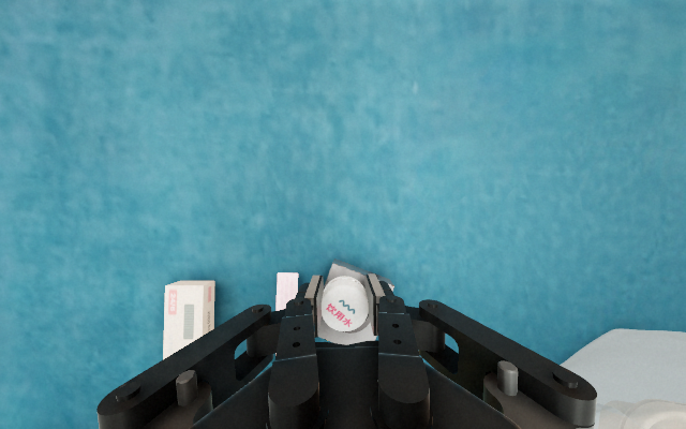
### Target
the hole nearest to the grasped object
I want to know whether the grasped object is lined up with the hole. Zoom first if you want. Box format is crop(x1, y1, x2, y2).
crop(270, 220, 420, 370)
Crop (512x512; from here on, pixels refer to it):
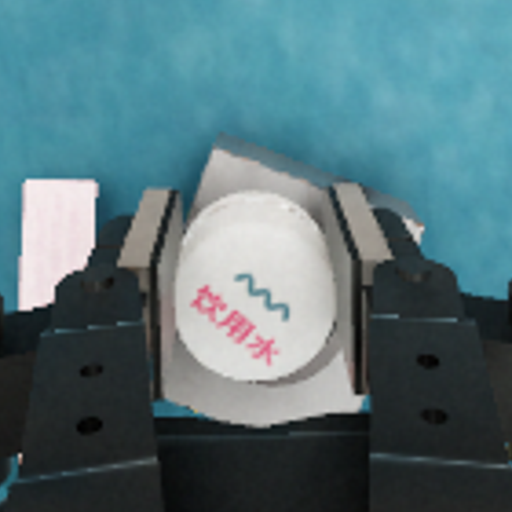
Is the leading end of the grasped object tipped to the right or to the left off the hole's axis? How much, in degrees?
Left, 2 degrees
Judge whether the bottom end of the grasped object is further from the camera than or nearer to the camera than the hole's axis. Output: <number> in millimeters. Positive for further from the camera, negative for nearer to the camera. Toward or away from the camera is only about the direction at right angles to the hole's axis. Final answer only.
-10.0
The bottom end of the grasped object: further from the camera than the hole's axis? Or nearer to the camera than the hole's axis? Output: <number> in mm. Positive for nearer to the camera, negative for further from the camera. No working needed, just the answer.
+10.0
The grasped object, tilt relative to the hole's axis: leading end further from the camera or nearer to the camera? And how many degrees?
Nearer, 8 degrees
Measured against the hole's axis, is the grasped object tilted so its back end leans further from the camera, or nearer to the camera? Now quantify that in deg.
Further, 8 degrees
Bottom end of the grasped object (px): (253, 265)
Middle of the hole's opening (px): (274, 307)
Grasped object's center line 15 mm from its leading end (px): (254, 301)
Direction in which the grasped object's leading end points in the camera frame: [-0.01, -0.08, 1.00]
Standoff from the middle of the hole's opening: 4.3 mm
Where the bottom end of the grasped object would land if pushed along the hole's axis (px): (253, 258)
